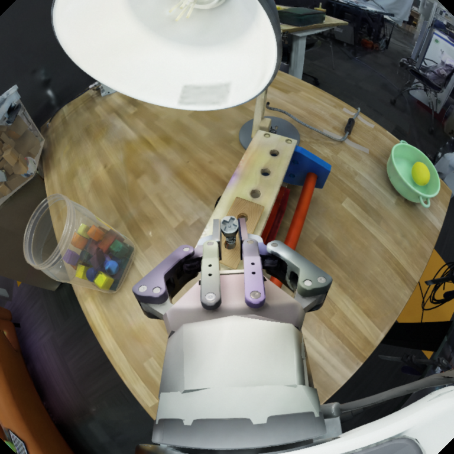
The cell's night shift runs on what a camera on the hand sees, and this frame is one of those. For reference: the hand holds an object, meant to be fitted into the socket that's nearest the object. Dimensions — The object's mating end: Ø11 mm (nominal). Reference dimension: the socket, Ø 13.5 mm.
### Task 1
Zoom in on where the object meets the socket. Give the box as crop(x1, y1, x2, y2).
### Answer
crop(190, 200, 290, 300)
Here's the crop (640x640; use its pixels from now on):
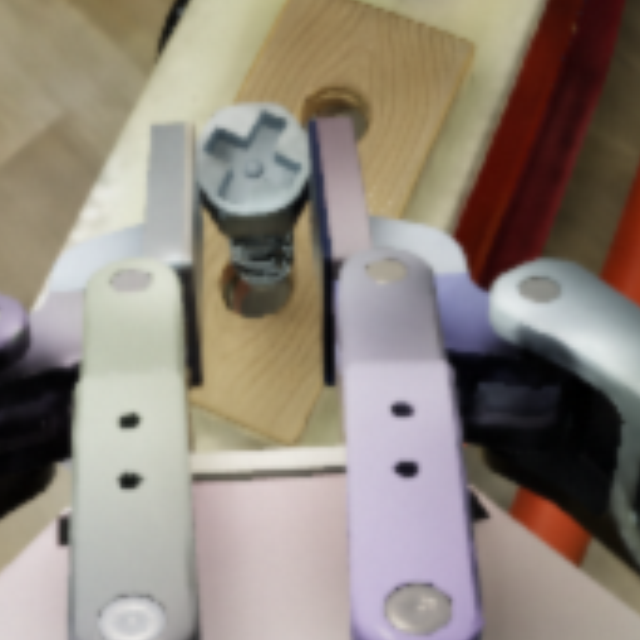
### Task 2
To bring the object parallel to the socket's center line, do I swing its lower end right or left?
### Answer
Right
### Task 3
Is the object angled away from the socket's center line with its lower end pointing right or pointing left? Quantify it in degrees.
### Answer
4° left
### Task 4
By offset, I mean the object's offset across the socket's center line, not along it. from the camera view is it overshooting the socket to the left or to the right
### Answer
to the right
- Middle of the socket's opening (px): [254, 283]
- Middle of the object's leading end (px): [264, 270]
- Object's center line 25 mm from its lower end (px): [259, 220]
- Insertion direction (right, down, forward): [0.12, 0.38, 0.92]
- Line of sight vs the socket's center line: 19°
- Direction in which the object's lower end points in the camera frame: [0.06, 0.40, 0.92]
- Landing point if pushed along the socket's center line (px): [266, 275]
